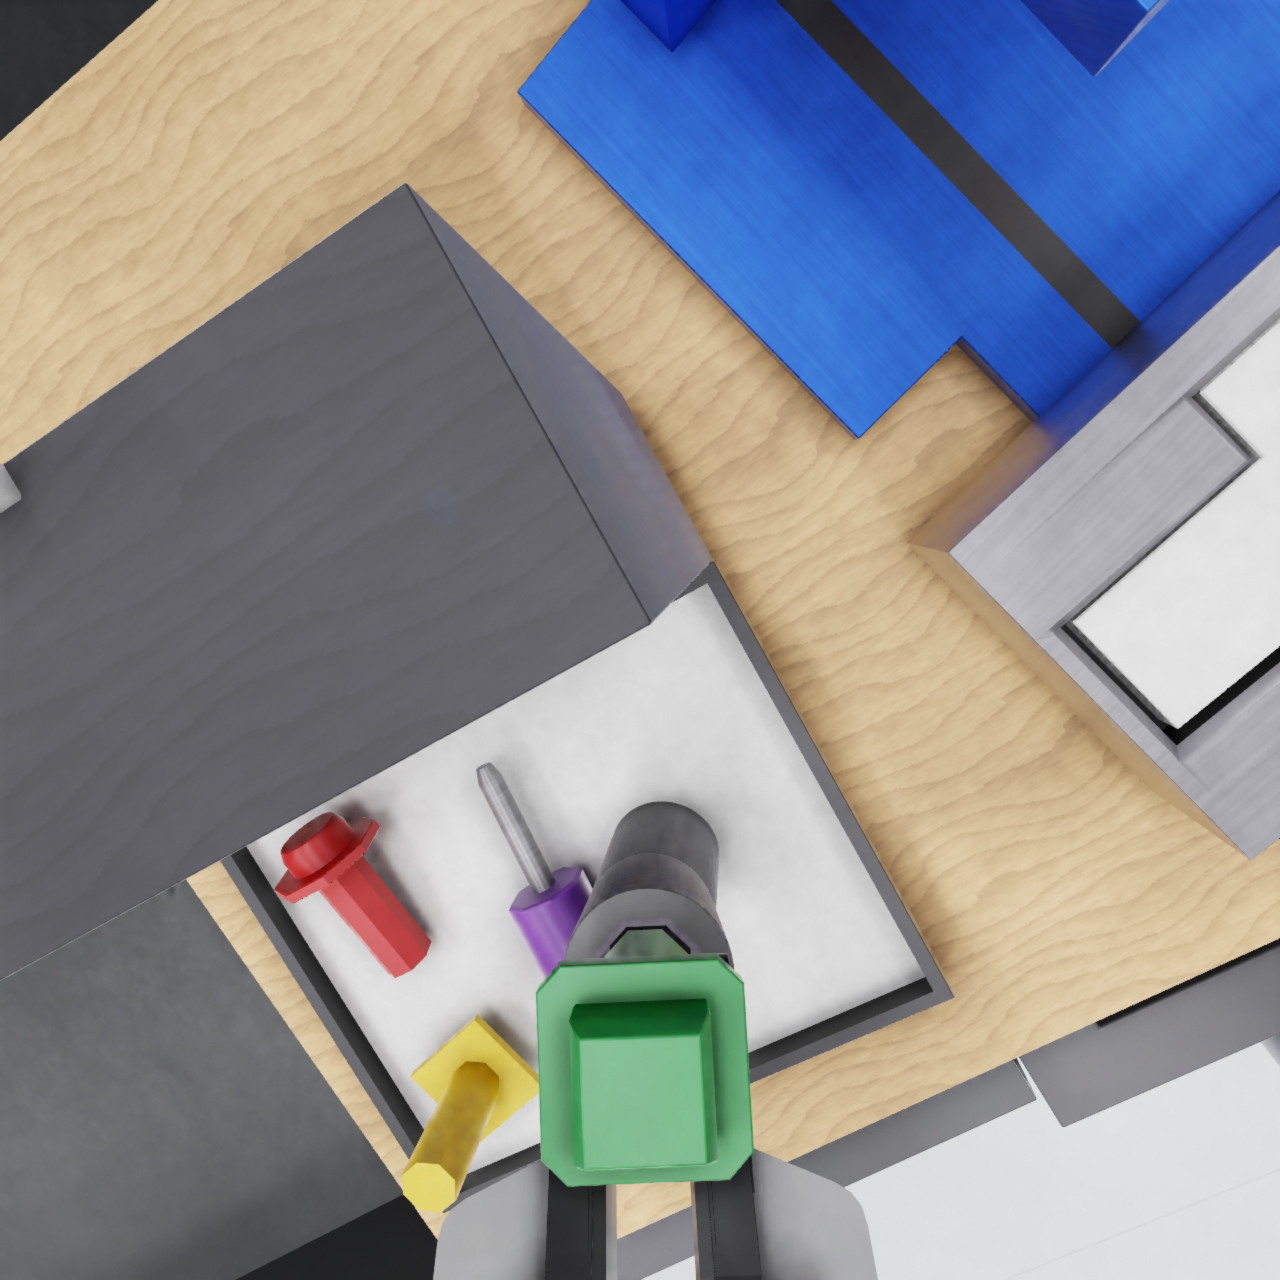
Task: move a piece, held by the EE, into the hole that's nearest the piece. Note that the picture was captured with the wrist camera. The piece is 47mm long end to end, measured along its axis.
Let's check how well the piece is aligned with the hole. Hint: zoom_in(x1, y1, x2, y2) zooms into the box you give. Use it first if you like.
zoom_in(460, 780, 790, 1110)
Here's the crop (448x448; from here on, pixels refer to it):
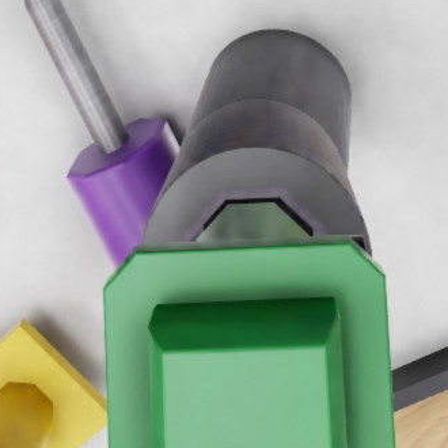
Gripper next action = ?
Move the piece 3.2 mm toward the bottom of the picture. Then push it straight in.
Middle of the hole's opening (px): (255, 266)
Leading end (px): (253, 260)
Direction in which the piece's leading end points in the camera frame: [0.02, 0.11, 0.99]
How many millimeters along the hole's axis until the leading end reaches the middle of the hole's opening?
Can't tell exactly from nearly end-on: probably 7 to 24 mm. A side view would help.
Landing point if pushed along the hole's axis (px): (254, 238)
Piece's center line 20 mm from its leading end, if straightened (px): (251, 314)
